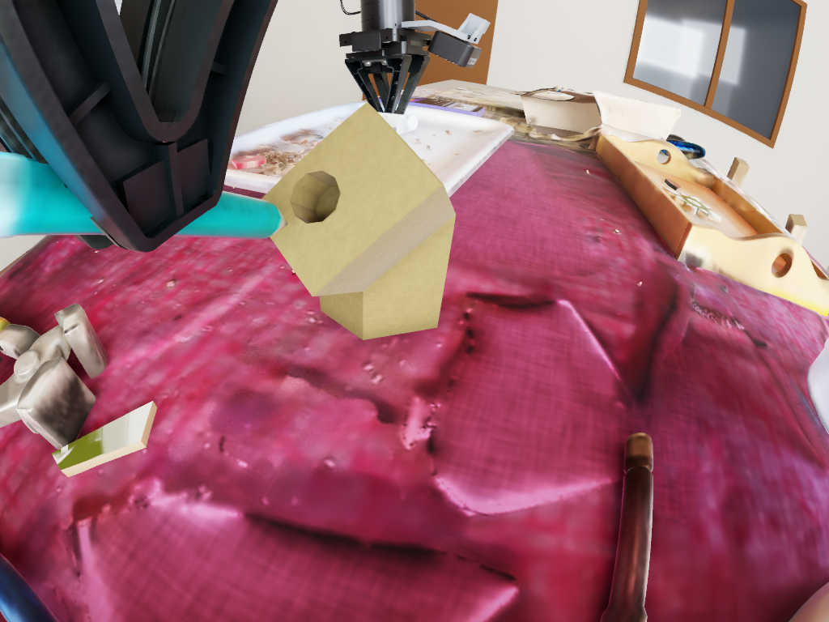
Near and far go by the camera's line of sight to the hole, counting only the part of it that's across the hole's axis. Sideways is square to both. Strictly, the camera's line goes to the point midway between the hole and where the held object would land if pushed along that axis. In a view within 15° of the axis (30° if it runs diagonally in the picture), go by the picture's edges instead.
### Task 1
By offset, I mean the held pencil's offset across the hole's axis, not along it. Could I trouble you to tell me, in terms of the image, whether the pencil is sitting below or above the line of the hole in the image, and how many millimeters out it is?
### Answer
Below, 7.4 mm

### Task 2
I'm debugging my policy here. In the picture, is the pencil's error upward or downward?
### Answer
Downward

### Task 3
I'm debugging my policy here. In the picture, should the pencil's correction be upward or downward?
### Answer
Upward

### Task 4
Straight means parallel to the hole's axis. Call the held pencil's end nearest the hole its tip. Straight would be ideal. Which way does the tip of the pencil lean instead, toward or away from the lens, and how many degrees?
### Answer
Away from the lens, 1.7°

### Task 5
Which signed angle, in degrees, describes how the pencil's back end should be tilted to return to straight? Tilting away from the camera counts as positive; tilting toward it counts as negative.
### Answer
+1.7°

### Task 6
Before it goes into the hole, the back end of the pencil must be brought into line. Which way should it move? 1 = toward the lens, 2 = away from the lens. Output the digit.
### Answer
2

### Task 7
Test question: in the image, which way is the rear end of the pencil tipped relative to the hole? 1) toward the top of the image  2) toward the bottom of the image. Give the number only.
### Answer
2
